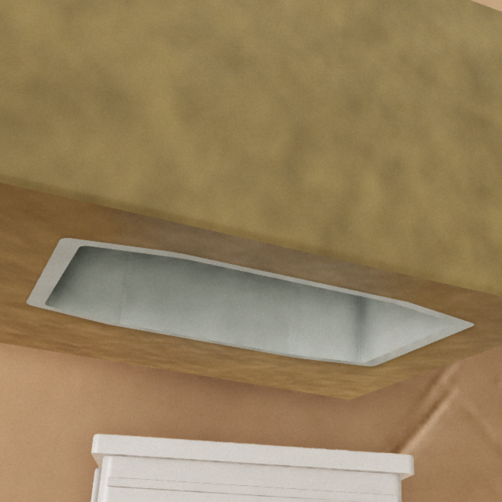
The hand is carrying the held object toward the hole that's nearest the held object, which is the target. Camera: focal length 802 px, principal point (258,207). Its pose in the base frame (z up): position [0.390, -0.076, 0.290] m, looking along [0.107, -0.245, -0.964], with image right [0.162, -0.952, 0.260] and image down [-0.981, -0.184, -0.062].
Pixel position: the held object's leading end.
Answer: (249,455)

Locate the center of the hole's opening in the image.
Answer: (246,314)

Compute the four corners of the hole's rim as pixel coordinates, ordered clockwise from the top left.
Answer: (84,237), (467,318), (356,366), (40,309)

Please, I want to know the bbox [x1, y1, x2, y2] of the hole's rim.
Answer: [40, 237, 467, 366]

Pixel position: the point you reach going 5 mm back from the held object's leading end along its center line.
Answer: (247,491)

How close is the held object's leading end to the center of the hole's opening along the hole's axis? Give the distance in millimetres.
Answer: 11.6 mm

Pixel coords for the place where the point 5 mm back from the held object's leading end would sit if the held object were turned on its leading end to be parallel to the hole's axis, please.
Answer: (246,491)

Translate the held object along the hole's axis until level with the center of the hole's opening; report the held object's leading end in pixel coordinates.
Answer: (254,375)

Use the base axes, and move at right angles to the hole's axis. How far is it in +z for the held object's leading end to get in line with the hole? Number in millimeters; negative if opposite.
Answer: 26.0

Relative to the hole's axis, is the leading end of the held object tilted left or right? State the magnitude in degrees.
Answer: left, 1°

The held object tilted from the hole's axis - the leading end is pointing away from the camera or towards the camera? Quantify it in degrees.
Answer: 0°

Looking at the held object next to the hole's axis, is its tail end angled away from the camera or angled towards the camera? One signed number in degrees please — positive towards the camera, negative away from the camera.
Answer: 0

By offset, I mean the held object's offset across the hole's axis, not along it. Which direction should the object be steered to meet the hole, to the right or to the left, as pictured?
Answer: It should be steered to the left.

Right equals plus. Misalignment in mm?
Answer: 1.6 mm

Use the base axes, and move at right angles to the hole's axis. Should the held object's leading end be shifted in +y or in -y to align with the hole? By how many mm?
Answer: +y, 9.6 mm

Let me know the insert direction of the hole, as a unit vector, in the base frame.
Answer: [0.94, 0.00, -0.34]

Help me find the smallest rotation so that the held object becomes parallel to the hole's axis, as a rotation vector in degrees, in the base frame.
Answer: [0, 0, -1]

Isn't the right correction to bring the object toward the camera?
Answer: Yes

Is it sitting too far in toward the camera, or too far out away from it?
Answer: Too far out away from it

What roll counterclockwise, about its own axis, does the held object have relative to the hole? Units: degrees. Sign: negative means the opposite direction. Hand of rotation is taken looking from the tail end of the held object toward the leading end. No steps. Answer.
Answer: 17
